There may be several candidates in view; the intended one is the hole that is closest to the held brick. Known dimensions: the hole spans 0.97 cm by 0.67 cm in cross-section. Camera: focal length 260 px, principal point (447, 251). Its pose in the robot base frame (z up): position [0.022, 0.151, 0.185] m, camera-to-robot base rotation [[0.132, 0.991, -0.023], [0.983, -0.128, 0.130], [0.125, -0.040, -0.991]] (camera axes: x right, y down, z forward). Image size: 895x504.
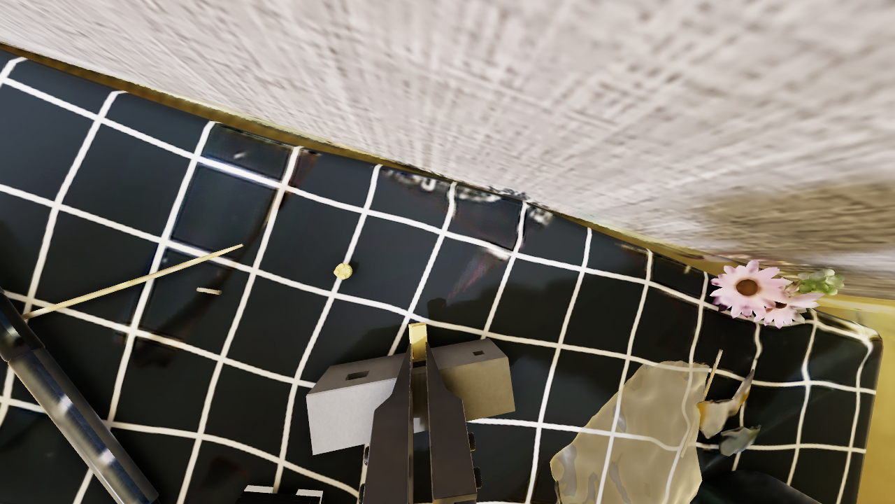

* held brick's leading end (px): (419, 356)
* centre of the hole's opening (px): (419, 363)
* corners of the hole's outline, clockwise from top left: (409, 363), (429, 359), (430, 364), (409, 368)
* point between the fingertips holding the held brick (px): (418, 340)
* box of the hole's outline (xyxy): [409, 359, 430, 368]
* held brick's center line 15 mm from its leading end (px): (417, 325)
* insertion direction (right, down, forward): [0.13, 0.99, -0.02]
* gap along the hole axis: 2 mm
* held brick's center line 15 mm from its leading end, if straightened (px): (415, 325)
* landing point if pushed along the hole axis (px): (420, 360)
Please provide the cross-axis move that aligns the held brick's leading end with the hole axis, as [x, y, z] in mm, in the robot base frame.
[0.0, -0.3, 4.0]
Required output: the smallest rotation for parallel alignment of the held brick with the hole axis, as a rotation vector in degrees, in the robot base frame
[0, 1, 4]
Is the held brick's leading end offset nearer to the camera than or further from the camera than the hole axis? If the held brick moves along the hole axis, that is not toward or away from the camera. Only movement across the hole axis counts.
further
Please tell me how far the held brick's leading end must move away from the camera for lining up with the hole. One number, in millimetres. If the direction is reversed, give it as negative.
-4
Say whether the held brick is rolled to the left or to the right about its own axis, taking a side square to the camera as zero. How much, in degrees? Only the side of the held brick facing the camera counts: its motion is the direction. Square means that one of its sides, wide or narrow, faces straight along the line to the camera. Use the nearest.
Unclear from this view: somewhere between 0 deg and 29 deg right. I'd look again from closer, or from another side.
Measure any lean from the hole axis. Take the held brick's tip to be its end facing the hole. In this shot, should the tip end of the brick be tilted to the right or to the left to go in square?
It should be tilted to the right.
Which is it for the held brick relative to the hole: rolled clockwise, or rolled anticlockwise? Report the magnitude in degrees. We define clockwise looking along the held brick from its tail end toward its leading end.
Hard to tell from this view: somewhere between 6 deg anticlockwise and 34 deg anticlockwise. I'd look again from closer, or from another side.
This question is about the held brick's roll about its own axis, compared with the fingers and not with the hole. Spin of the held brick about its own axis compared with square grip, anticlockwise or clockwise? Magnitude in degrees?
Can't tell exactly from this view: probably between 6 deg clockwise and 23 deg anticlockwise. I'd look again from closer, or from another side.
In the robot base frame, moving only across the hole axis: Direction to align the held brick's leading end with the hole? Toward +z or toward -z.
+z
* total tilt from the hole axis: 4 deg
